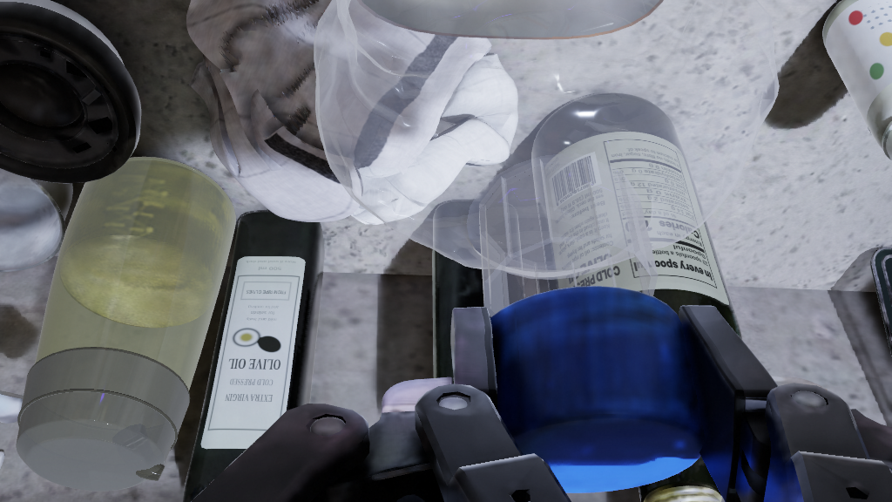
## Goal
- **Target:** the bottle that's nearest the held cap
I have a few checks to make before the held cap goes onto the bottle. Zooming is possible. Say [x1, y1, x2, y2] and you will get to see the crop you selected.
[350, 82, 770, 502]
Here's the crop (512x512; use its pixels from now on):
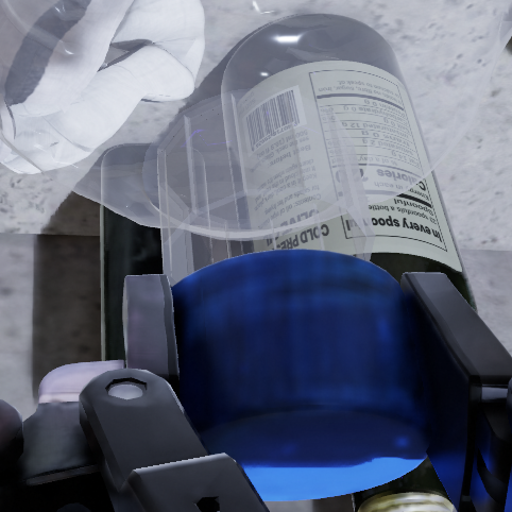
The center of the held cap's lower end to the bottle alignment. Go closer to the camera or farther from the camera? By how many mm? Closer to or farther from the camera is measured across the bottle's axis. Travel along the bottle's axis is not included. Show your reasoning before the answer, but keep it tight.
Leading end at (277, 310), bottle at (267, 257)
Gap along the axis ≈ 7.4 mm
Pushed straight on, it lands at (272, 275)
Its miss has a component of 18.7 px farther from the camera
Scale that way ≈ 3.48 px/mm
Offset = 18.7 / 3.48 = 5.4 mm
Answer: closer, 5.4 mm
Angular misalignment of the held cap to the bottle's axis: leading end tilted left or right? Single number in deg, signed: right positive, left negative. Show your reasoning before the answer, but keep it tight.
Leading end at (277, 310)
20 mm back along its center line: (290, 422)
If it were straight, that would be at (292, 415)
The difference has a component of 3.5 px left
At about 6.41 px/mm, that's 3.5 / 6.41 = 0.5 mm
Its rear end leans asin(0.5 / 20) = 1° that way, so its leading end points right
Answer: +1
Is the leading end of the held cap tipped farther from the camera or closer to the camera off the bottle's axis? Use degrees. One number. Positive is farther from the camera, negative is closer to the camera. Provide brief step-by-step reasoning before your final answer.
If it were straight, the held cap would be seen about 56° from end-on
It's seen about 62° from end-on
Its rear end leans 62 - 56 = 6° farther from the camera, so its leading end points closer to the camera
Answer: -6
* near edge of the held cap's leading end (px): (267, 246)
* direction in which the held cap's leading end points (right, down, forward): [-0.01, -0.83, 0.56]
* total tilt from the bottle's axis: 7°
